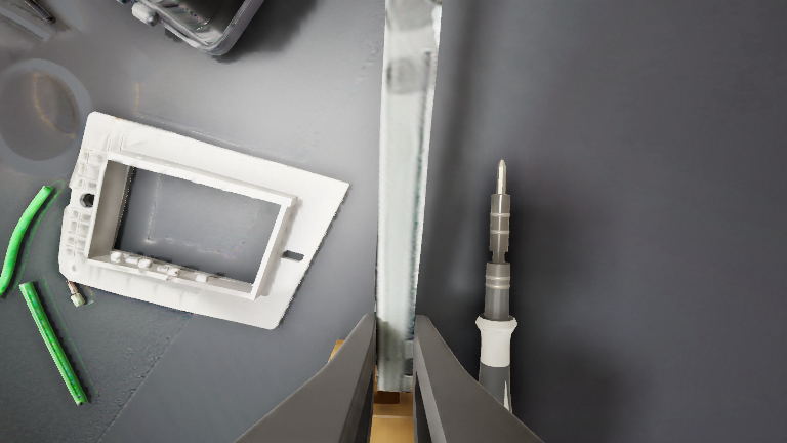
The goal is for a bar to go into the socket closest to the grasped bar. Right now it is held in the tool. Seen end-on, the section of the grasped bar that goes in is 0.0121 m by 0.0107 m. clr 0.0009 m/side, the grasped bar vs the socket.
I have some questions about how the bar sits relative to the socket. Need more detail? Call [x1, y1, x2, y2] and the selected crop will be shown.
[270, 223, 490, 443]
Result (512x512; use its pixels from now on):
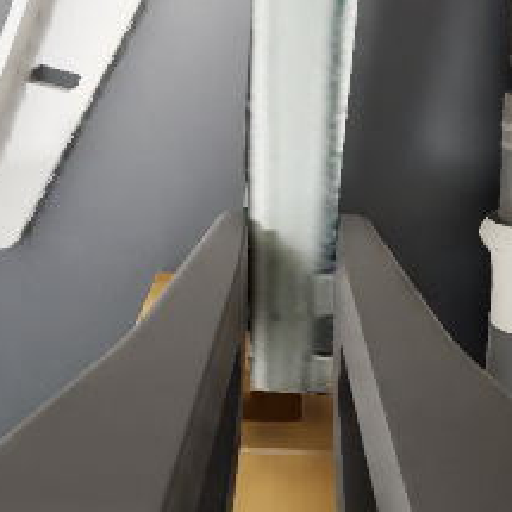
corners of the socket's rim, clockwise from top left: (213, 369), (303, 372), (303, 423), (203, 418)

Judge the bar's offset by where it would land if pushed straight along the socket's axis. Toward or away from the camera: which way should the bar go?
Away from the camera

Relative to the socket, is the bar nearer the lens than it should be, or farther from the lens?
Nearer
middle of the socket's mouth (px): (256, 394)
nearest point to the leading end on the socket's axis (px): (257, 353)
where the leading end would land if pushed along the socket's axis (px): (289, 404)

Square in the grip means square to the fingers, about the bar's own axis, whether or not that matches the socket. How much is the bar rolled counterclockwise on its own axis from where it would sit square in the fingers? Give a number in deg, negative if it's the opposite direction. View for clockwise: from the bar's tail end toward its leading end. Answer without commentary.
-2

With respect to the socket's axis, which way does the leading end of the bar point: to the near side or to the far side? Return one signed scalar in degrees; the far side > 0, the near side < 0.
19

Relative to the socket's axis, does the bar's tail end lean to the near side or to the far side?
near side

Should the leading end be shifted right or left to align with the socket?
left

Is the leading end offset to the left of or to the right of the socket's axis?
right
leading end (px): (291, 362)
